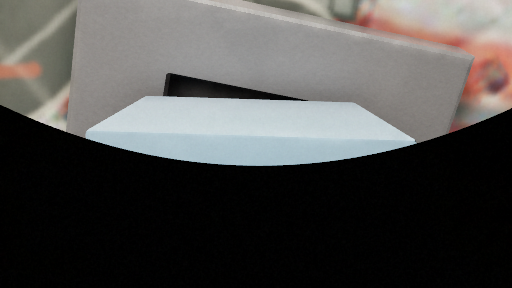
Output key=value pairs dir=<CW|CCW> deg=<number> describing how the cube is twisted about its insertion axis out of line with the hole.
dir=CCW deg=9.7
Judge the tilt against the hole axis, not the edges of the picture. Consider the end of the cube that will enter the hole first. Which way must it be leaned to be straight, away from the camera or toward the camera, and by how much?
Toward the camera, 10.1°
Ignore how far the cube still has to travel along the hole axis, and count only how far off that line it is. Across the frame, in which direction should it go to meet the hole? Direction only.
right
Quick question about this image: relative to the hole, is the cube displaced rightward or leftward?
It's displaced leftward.
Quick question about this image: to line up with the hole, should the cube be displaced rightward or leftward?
It should be displaced rightward.
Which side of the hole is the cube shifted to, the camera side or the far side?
The far side, 0.6 mm.
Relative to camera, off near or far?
Far
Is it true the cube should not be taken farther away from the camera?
Yes
